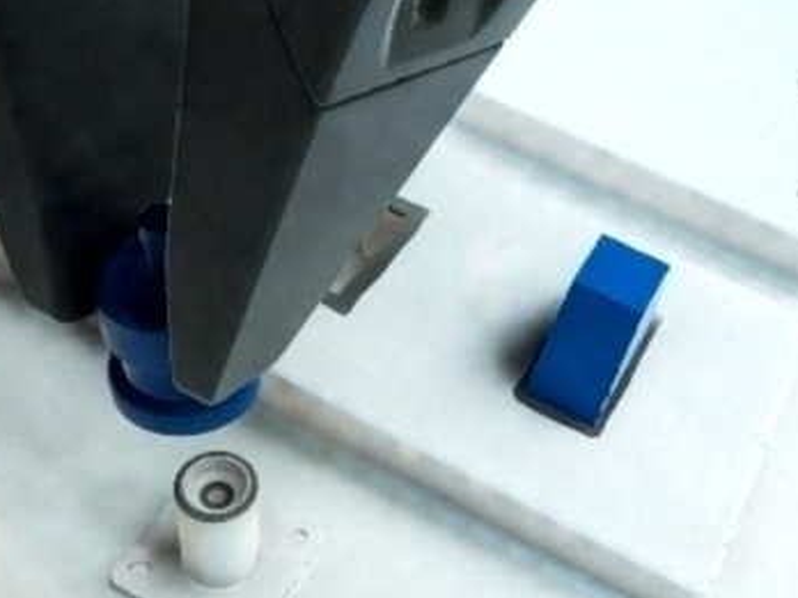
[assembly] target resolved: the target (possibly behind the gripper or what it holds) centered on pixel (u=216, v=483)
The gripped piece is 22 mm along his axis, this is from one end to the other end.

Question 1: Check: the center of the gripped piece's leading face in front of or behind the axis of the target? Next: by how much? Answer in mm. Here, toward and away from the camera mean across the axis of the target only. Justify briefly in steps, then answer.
Bottom at (188, 381), target at (216, 483)
Gap along the axis ≈ 8.0 mm
Pushed straight on, it lands at (191, 426)
Its miss has a component of 58.9 px away from the viewer
Scale that way ≈ 8.11 px/mm
Offset = 58.9 / 8.11 = 7.3 mm
Answer: behind, 7.3 mm
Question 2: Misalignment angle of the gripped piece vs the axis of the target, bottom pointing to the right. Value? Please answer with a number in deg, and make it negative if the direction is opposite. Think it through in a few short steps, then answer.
Bottom at (188, 381)
20 mm back along its center line: (163, 231)
If it were straight, that would be at (177, 240)
The difference has a component of 13.7 px to the left
At about 12.23 px/mm, that's 13.7 / 12.23 = 1.1 mm
Its back end leans asin(1.1 / 20) = 3° that way, so its bottom points to the right
Answer: 3
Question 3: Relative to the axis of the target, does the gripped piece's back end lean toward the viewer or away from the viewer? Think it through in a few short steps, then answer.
If it were straight, the gripped piece would be seen about 37° from end-on
It's seen about 40° from end-on
Its back end leans 40 - 37 = 3° away from the viewer, so its bottom points toward the viewer
Answer: away
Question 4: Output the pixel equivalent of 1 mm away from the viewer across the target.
8.4
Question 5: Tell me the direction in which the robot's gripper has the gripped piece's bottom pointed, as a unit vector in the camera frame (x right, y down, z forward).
[-0.10, 0.67, 0.74]
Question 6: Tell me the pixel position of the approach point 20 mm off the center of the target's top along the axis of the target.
(210, 362)
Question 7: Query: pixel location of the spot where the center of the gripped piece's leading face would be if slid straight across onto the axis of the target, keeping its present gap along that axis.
(214, 440)
